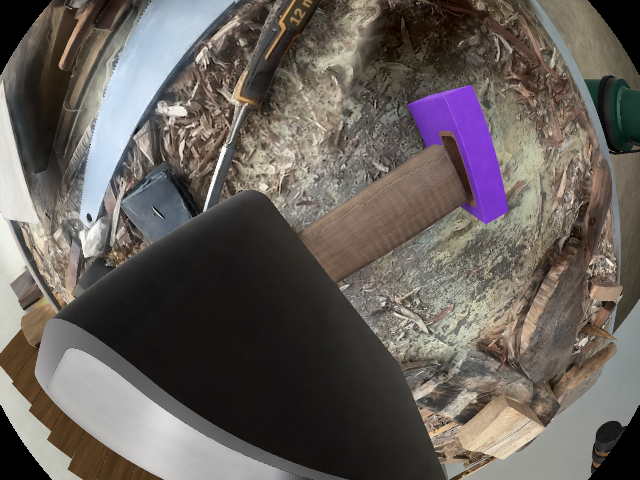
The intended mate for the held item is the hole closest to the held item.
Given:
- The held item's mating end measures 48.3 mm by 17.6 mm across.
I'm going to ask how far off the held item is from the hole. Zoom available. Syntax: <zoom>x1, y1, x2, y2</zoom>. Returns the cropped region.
<zoom>270, 70, 530, 330</zoom>
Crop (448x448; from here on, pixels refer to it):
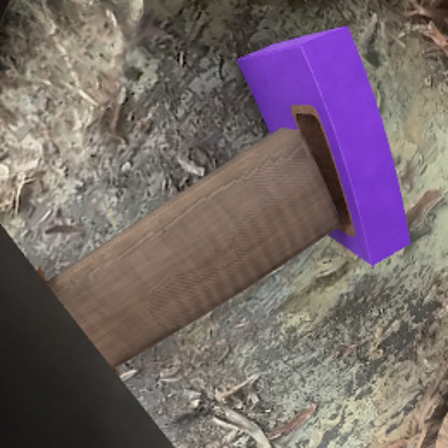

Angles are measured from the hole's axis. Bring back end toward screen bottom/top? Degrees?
Toward screen top, 6°

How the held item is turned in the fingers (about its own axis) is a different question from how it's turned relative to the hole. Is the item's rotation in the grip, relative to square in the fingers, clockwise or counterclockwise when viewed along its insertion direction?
Clockwise

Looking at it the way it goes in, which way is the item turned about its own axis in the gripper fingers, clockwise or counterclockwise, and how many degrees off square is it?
3° clockwise

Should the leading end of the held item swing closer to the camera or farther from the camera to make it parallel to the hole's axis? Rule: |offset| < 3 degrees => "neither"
neither

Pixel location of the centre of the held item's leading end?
[314, 175]

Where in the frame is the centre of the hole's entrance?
[325, 171]

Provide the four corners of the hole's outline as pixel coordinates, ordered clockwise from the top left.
[293, 112], [316, 115], [353, 231], [329, 217]

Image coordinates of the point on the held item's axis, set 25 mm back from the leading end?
[269, 205]

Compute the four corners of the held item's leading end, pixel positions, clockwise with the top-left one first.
[283, 125], [302, 128], [343, 225], [324, 215]

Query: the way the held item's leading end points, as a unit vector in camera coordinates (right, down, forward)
[0.82, -0.53, -0.22]

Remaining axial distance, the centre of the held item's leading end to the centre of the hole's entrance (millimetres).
4.4 mm

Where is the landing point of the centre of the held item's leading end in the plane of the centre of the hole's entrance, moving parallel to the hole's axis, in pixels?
[323, 171]

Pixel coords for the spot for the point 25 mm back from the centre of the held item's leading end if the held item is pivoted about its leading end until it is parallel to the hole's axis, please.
[266, 199]
